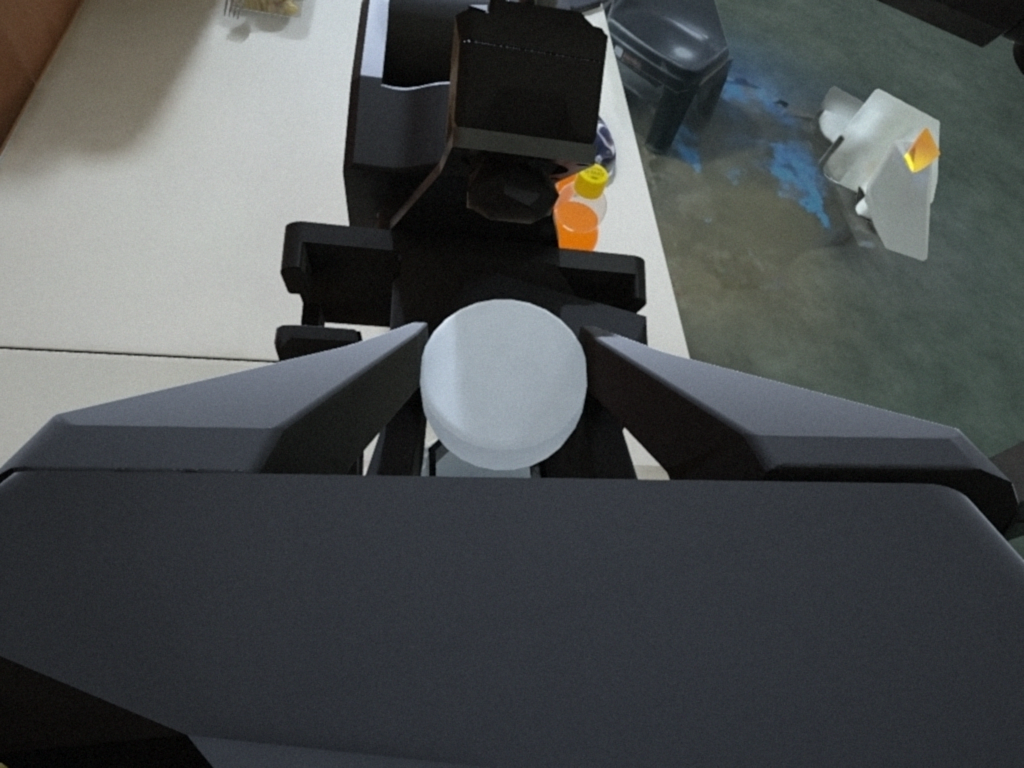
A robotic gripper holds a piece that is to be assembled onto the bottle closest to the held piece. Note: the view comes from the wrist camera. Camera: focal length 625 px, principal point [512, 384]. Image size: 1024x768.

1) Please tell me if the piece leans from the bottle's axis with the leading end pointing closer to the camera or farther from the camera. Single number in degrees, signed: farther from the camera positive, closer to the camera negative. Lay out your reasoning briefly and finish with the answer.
Leading end at [502, 396]
10 mm back along its center line: [504, 372]
If it were straight, that would be at [512, 368]
The difference has a component of 6.8 px closer to the camera
At about 4.67 px/mm, that's 6.8 / 4.67 = 1.5 mm
Its upper end leans asin(1.5 / 10) = 9° that way, so its leading end points farther from the camera
Answer: 9
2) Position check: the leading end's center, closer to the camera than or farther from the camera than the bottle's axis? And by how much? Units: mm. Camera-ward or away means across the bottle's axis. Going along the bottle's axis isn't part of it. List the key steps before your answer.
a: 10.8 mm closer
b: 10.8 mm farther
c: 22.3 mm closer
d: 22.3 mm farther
Leading end at [502, 396], bottle at [488, 469]
Gap along the axis ≈ 10.1 mm
Pushed straight on, it lands at [493, 420]
Its miss has a component of 48.1 px farther from the camera
Scale that way ≈ 4.47 px/mm
Offset = 48.1 / 4.47 = 10.8 mm
Answer: b
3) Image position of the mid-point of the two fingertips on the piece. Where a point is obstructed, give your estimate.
[503, 354]
